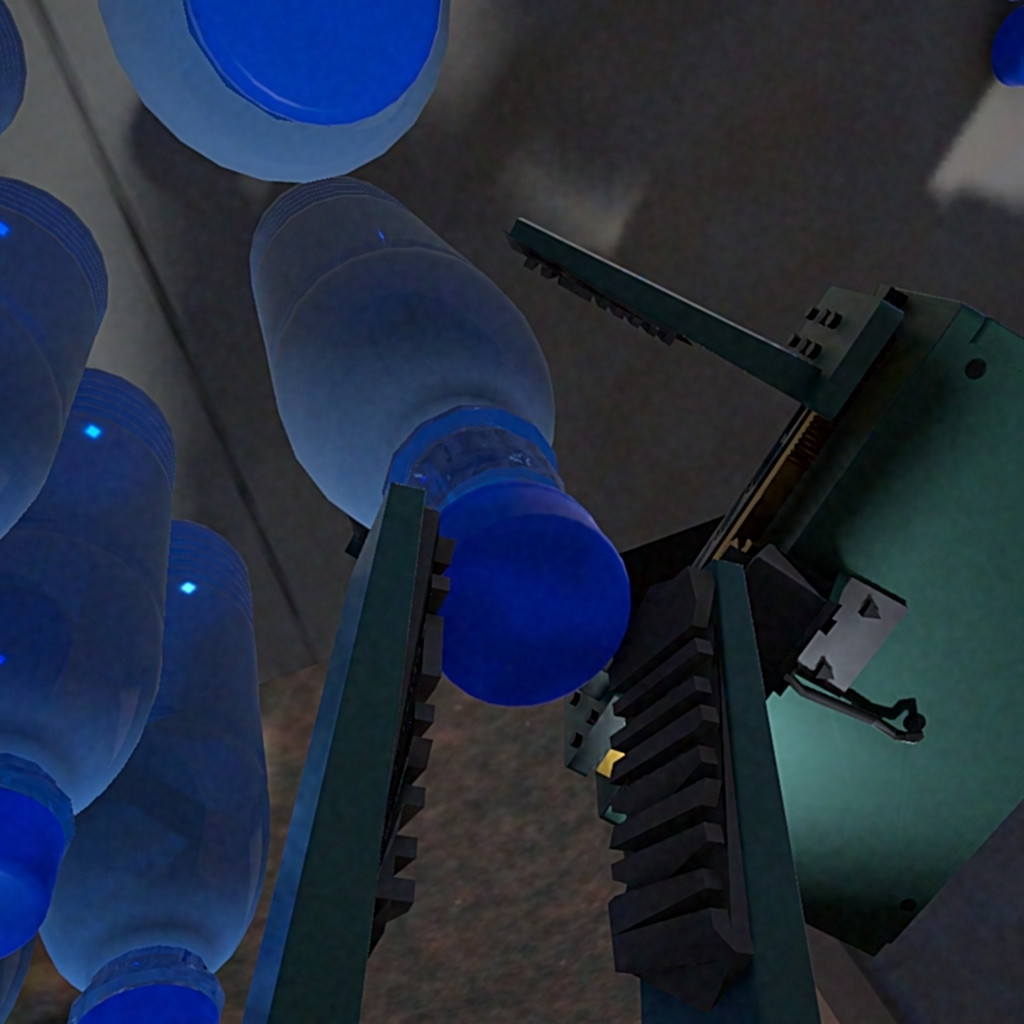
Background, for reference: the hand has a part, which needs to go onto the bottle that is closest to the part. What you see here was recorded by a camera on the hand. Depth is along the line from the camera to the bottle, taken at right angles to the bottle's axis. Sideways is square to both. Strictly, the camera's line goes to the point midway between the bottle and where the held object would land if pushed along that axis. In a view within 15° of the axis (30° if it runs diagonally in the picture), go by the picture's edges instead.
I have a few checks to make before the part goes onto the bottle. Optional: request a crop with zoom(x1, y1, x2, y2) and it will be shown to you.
zoom(320, 390, 720, 790)
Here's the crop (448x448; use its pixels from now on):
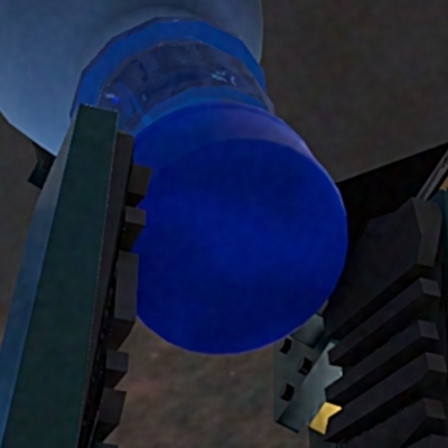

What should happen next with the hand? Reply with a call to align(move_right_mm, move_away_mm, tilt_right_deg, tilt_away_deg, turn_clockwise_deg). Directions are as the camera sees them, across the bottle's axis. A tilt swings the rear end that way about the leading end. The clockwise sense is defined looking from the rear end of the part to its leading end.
align(2.0, 2.1, 0, 8, 0)

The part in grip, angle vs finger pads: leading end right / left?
Left
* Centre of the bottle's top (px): [202, 163]
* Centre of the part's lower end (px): [211, 208]
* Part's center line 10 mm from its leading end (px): [231, 242]
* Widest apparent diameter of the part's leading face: 225 px
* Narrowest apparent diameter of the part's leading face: 197 px
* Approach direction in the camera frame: [-0.30, -0.46, 0.84]
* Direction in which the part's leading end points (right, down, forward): [-0.24, -0.35, 0.91]
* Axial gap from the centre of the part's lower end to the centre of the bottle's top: 13.1 mm
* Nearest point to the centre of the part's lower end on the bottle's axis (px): [231, 211]
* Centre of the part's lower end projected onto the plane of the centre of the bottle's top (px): [184, 159]
